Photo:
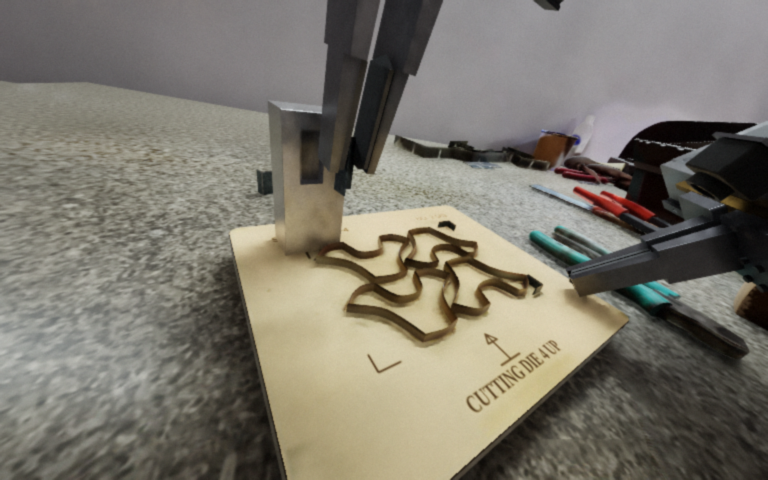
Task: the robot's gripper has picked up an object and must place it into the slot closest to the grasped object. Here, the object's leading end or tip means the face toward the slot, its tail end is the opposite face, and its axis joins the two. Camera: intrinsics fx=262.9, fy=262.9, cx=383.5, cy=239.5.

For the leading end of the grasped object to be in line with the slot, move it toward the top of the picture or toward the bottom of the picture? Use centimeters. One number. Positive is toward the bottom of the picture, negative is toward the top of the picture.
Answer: 0.22

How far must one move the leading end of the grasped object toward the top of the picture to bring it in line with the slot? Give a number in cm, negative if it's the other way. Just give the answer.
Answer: -0.22

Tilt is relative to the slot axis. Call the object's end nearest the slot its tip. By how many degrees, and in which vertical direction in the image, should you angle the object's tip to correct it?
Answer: 5° up

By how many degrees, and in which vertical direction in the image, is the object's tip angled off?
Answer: 5° down

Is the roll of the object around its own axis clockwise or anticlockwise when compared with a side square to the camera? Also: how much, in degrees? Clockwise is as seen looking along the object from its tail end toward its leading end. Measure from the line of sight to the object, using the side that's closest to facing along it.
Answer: Anticlockwise, 20°

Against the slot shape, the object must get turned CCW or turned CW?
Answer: CCW

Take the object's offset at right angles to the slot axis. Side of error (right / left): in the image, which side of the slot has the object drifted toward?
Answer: Right

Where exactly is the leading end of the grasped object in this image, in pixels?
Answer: [344, 163]

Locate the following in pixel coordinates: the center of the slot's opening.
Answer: [312, 158]

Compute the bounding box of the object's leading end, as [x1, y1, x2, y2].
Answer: [332, 134, 356, 188]

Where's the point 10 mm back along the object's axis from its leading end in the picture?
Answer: [354, 168]

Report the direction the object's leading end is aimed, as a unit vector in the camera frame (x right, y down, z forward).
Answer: [-0.55, -0.44, 0.71]

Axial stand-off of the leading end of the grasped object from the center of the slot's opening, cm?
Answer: 2.05 cm

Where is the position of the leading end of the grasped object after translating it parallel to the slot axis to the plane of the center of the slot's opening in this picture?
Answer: [327, 151]

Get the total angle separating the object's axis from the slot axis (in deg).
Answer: 5°
